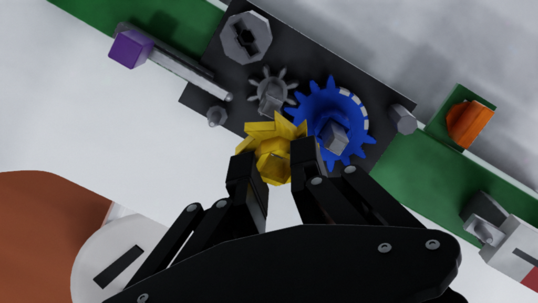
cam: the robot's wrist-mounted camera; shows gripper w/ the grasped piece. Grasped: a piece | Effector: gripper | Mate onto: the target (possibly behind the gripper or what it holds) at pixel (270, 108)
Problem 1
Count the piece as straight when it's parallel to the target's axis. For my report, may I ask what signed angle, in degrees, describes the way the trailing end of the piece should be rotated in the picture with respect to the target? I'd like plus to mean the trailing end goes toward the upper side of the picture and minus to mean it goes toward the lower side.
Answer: +19°
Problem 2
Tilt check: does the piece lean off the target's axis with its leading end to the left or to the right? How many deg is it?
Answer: left, 2°
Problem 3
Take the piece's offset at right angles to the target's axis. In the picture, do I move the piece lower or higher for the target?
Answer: Move it higher in the picture.
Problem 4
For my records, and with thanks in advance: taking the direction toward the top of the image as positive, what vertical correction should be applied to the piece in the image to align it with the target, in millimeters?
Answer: +9 mm
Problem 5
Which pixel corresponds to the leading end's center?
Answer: (277, 144)
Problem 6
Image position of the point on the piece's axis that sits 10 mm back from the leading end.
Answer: (277, 161)
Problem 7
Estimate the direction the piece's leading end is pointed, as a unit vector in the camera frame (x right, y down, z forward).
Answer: [0.00, -0.61, 0.79]
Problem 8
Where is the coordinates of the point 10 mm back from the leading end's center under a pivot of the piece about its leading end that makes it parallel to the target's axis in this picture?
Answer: (276, 153)
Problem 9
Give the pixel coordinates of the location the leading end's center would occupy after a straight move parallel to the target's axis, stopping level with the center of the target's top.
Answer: (277, 130)
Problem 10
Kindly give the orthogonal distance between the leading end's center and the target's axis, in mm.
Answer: 10 mm
